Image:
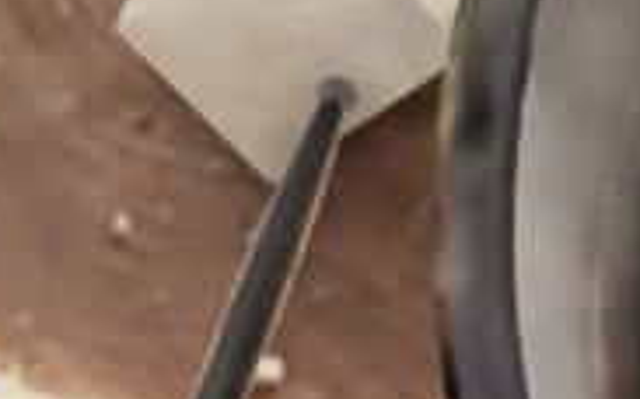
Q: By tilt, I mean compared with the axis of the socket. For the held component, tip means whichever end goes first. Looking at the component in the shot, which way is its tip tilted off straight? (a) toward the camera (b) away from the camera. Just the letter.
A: b

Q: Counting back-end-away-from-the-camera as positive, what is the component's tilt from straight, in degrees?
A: -2.2 degrees

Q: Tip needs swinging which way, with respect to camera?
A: Toward the camera.

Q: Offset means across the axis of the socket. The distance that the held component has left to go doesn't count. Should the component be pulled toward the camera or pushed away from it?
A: pulled
